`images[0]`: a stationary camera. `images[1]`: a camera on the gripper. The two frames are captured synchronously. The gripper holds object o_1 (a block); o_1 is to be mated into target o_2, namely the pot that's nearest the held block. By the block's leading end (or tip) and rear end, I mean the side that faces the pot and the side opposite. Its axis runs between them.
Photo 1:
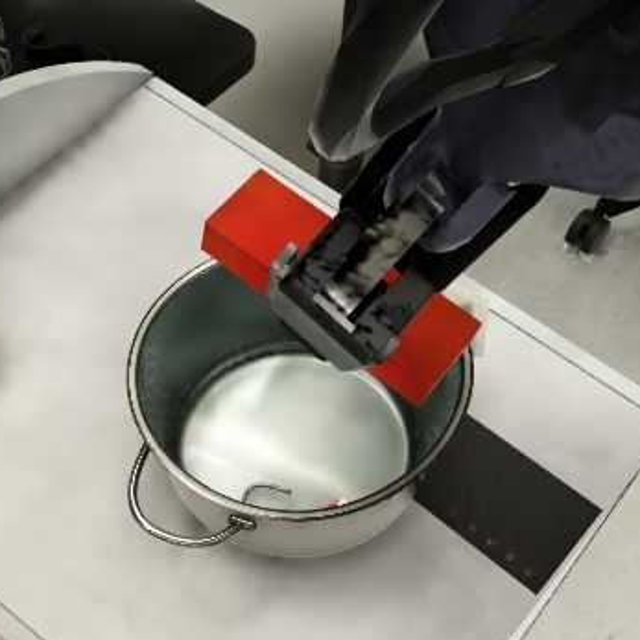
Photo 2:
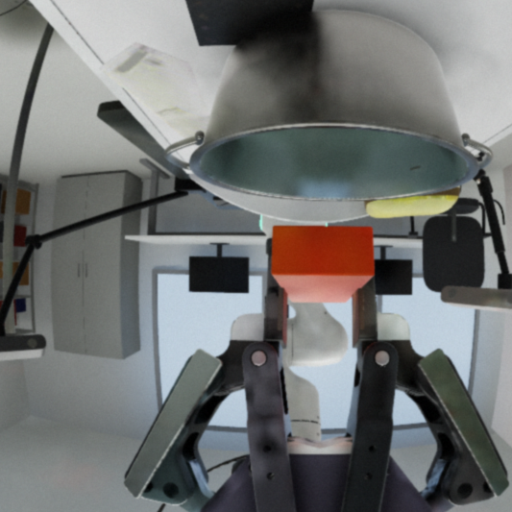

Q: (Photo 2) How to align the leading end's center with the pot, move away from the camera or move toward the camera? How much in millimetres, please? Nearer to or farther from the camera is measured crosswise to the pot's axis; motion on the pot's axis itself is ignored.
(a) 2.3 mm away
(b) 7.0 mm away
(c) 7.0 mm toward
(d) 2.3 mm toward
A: b

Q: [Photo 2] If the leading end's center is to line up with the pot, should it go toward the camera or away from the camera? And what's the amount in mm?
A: Away, 7.0 mm
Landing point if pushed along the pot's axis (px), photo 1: (325, 366)
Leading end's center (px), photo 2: (320, 257)
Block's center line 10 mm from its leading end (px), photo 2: (319, 281)

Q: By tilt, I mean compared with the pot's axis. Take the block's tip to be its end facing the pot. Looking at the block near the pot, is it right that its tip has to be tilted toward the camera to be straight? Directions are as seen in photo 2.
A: Yes

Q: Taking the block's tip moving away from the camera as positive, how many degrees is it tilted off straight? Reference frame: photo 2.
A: 11.1°
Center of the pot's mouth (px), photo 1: (300, 367)
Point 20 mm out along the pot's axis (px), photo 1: (303, 332)
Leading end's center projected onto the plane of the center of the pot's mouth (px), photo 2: (320, 171)

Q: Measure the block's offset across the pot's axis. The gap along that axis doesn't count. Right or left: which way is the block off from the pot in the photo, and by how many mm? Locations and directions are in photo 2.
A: Left, 5.5 mm
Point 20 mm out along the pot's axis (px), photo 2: (333, 220)
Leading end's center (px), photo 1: (333, 298)
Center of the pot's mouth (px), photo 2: (333, 175)

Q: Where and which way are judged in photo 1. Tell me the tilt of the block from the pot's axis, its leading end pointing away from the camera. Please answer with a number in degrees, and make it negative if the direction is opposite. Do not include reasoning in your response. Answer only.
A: +5.7
